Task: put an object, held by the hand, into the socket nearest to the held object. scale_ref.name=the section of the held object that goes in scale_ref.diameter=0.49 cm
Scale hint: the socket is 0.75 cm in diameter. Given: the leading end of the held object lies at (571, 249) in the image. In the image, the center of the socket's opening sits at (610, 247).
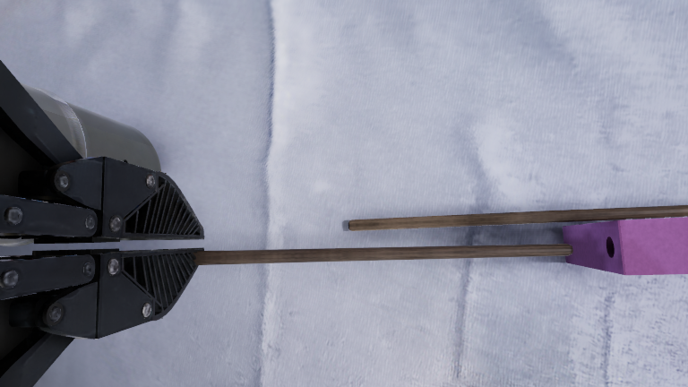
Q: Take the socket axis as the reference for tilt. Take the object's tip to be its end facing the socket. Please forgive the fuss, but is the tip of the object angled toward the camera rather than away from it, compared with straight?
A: No
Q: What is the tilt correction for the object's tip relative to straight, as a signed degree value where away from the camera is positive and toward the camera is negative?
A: -4°
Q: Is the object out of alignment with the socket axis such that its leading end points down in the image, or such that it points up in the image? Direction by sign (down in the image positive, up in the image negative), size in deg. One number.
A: 1
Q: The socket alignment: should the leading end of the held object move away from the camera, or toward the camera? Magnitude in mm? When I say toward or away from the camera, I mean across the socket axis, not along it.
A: Toward, 6.4 mm
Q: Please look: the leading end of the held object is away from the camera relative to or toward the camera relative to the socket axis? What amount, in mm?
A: Away, 6.4 mm
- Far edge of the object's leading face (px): (569, 249)
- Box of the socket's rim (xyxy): [606, 236, 614, 257]
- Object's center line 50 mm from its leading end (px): (436, 252)
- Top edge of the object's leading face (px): (570, 243)
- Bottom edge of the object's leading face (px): (572, 255)
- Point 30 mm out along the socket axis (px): (520, 250)
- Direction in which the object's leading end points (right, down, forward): [0.99, -0.05, -0.16]
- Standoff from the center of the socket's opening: 11.1 mm
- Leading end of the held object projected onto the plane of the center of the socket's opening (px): (604, 248)
